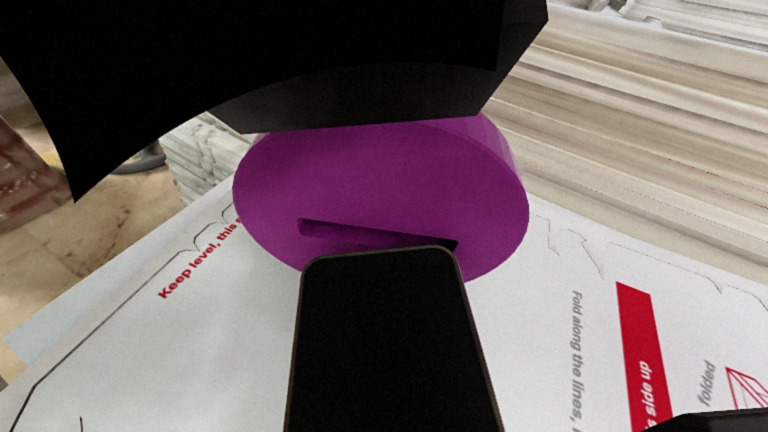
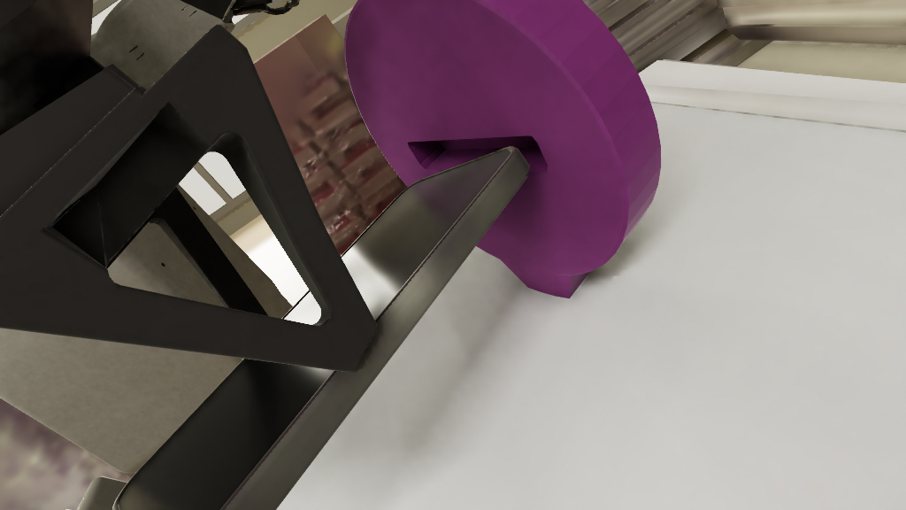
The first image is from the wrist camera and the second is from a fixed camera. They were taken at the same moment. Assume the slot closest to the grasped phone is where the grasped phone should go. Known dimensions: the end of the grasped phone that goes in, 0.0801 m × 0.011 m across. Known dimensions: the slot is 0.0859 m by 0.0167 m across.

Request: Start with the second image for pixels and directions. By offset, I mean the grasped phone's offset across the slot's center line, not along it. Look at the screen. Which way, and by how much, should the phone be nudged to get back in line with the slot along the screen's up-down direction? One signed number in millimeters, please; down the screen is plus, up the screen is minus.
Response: -4.8 mm
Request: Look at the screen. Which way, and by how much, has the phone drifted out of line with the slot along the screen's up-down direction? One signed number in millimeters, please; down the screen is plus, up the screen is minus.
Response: +4.8 mm
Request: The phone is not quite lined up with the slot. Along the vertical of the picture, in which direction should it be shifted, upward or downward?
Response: Upward
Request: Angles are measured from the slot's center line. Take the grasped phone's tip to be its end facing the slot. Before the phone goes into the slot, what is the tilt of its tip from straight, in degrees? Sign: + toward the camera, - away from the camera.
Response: -9°
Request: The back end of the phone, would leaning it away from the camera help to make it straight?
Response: Yes
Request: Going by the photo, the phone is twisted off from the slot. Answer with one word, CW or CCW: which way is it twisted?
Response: CCW
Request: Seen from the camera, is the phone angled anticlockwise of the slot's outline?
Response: Yes
